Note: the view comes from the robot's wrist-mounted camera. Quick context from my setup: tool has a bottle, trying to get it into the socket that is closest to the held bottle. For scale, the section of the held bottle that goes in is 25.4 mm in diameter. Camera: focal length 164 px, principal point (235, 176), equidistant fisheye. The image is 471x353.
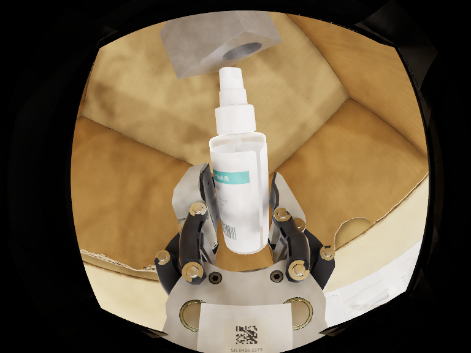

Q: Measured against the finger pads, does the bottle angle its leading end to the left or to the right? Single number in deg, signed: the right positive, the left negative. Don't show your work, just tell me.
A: -3

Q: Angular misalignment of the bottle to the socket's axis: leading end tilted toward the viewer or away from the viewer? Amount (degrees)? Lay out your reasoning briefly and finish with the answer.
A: If it were straight, the bottle would be seen about 78° from end-on
It's seen about 72° from end-on
Its tail end leans 78 - 72 = 6° toward the viewer, so its leading end points away from the viewer
Answer: away, 6°

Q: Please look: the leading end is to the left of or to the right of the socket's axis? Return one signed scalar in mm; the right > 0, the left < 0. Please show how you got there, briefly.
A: Leading end at (229, 68), socket at (242, 51)
Gap along the axis ≈ 7.1 mm
Pushed straight in, it lands at (226, 60)
Its miss has a component of 18.3 px to the left
Scale that way ≈ 1.52 px/mm
Offset = 18.3 / 1.52 = 12.0 mm
Answer: -12.0

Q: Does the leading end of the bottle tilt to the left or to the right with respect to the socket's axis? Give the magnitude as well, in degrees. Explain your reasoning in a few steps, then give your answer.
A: Leading end at (229, 68)
50 mm back along its center line: (237, 139)
If it were straight, that would be at (255, 134)
The difference has a component of 17.8 px to the left
At about 1.42 px/mm, that's 17.8 / 1.42 = 12.5 mm
Its tail end leans asin(12.5 / 50) = 14° that way, so its leading end points to the right
Answer: right, 14°

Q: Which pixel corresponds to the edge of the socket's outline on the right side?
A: (262, 45)

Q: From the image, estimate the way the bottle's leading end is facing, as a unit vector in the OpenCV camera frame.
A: [-0.10, -0.93, -0.34]

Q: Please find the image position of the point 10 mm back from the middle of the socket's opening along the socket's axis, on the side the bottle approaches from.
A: (248, 64)

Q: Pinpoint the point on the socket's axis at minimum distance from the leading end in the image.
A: (246, 60)
